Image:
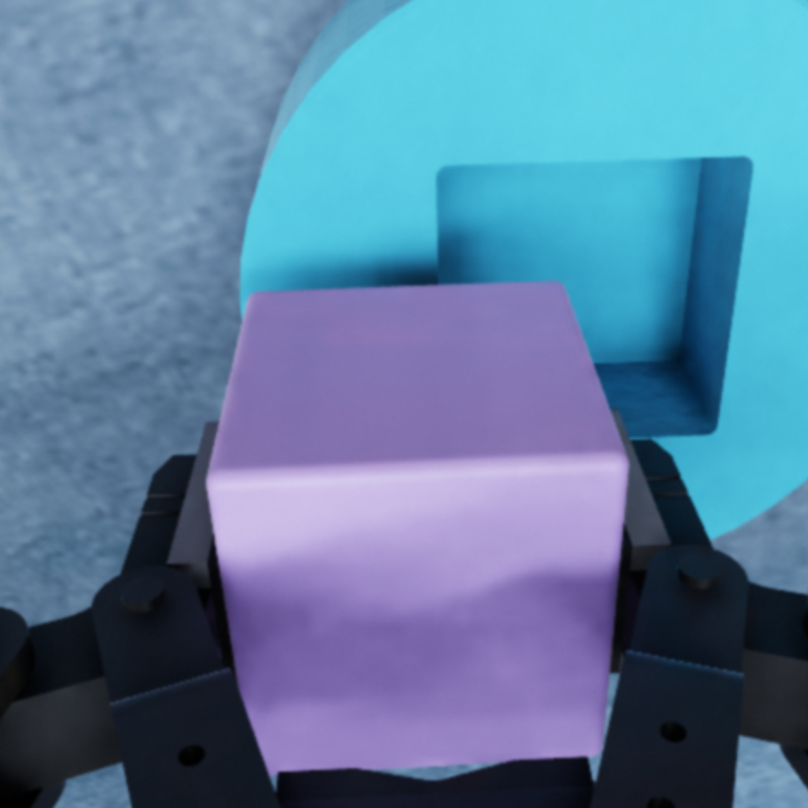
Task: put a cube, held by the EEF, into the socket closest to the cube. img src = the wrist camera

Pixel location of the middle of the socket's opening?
(587, 311)
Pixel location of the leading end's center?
(411, 421)
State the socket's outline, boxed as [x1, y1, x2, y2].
[435, 155, 755, 446]
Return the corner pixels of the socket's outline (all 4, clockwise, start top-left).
(435, 165), (755, 155), (716, 434), (441, 446)
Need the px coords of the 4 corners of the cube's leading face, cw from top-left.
(247, 287), (564, 276), (551, 535), (278, 548)
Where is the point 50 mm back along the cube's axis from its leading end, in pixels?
(424, 629)
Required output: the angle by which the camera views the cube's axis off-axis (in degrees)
33°
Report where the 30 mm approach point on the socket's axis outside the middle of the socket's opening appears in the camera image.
(619, 394)
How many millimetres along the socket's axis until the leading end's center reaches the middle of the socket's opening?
22 mm
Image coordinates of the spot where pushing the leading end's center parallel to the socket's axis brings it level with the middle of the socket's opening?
(408, 359)
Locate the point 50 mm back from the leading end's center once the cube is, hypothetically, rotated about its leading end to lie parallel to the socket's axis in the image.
(422, 628)
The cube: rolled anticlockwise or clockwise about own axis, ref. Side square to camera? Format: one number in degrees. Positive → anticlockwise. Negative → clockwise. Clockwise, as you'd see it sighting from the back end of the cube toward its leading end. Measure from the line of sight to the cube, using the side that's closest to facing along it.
-1
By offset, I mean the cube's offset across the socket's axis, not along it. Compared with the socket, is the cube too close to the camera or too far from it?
Too far
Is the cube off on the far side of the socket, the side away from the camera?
Yes
